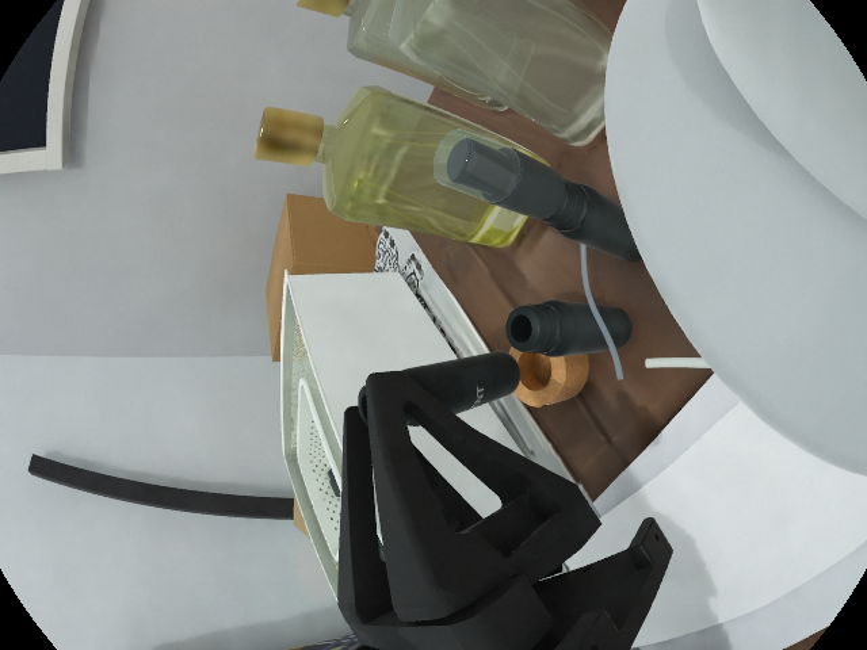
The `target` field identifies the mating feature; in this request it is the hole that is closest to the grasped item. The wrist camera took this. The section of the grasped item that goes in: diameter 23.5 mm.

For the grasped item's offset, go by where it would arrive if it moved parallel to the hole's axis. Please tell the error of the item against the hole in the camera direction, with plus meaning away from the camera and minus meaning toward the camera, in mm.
+1.9 mm
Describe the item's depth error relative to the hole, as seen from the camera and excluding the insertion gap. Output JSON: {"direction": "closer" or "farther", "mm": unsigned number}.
{"direction": "farther", "mm": 1.9}
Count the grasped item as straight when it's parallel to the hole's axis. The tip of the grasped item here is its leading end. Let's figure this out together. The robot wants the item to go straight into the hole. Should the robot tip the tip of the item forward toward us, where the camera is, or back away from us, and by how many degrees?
Forward toward us, 7 degrees.
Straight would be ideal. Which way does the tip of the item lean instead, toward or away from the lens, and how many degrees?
Away from the lens, 7°
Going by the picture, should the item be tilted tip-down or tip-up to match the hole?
tip-down
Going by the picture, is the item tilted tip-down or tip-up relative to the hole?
tip-up
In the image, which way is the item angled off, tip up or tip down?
Tip up
